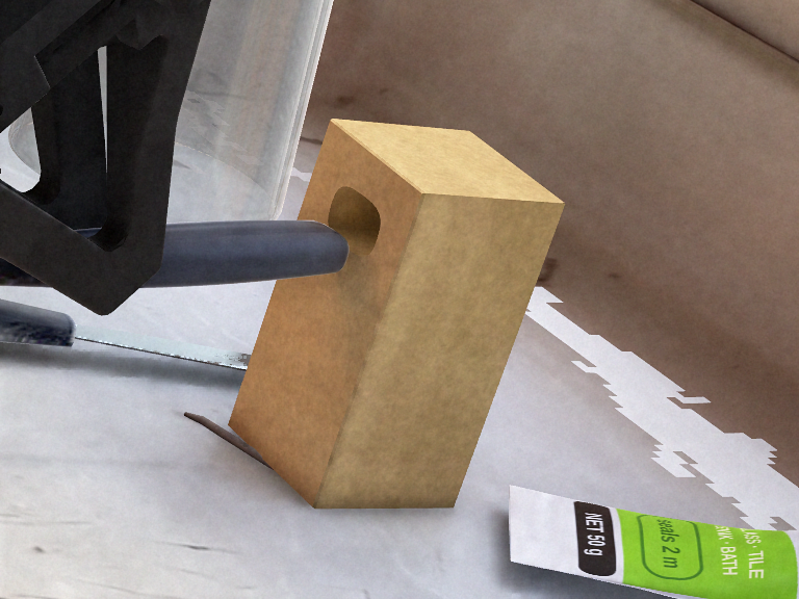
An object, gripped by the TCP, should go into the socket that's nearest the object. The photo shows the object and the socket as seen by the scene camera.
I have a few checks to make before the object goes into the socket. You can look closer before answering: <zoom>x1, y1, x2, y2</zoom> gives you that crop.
<zoom>70, 70, 460, 460</zoom>
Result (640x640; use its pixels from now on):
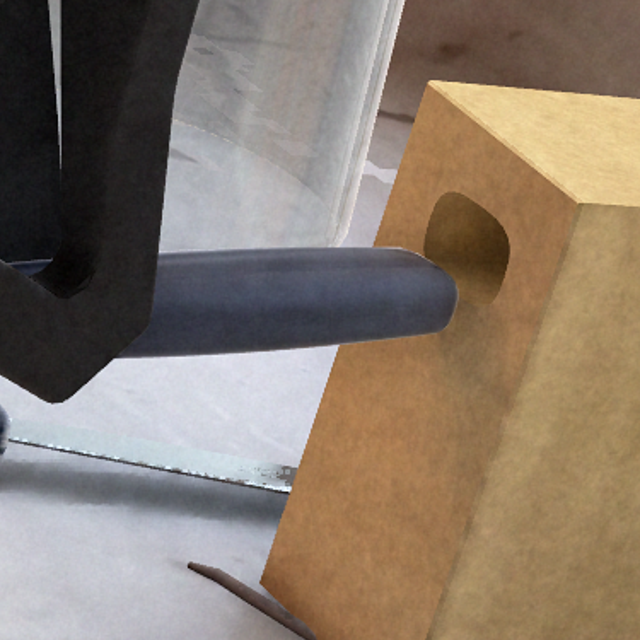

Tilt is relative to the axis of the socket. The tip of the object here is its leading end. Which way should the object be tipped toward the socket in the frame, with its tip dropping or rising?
dropping

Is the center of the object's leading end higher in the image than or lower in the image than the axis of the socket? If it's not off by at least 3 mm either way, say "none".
lower

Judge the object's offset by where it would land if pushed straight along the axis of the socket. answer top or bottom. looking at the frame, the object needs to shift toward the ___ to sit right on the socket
top

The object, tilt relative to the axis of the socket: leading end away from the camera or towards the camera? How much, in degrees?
away, 9 deg

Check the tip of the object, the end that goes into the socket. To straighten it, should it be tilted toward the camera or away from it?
Toward the camera
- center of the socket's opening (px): (466,248)
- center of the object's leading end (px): (434,289)
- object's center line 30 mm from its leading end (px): (245,301)
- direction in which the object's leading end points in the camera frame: [0.68, -0.06, 0.73]
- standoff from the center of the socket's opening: 4.2 mm
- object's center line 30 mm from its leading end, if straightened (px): (219,276)
